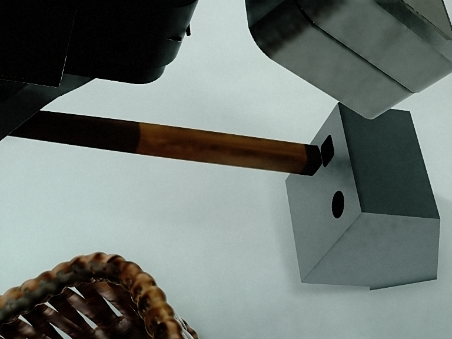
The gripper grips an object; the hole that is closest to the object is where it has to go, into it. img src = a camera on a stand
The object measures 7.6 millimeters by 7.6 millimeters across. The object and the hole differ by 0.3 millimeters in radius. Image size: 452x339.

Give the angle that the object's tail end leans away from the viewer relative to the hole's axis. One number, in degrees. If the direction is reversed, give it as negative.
-0.6

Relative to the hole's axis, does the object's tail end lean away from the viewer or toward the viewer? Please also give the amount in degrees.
Toward, 0.6 deg

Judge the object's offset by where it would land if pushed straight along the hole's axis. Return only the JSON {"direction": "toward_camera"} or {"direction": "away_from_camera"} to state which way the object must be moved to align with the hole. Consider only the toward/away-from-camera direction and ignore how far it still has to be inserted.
{"direction": "away_from_camera"}

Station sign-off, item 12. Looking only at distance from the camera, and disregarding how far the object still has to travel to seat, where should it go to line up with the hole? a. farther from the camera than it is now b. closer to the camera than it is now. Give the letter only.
a

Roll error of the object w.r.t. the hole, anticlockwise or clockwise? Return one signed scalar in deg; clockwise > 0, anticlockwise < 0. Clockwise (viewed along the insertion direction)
-2.1

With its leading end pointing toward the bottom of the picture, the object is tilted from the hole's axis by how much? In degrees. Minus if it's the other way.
+1.1

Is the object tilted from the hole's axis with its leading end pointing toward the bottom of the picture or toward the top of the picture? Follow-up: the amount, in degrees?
Down, 1.1 deg

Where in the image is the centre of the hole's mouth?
(327, 150)

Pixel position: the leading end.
(317, 161)

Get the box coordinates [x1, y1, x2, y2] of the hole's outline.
[319, 132, 335, 169]

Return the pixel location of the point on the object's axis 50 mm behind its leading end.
(157, 140)

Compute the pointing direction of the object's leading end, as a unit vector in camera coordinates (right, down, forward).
[0.94, 0.11, 0.31]

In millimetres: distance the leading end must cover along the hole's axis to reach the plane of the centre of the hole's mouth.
3.5 mm

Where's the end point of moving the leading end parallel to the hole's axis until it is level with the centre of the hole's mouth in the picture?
(327, 162)
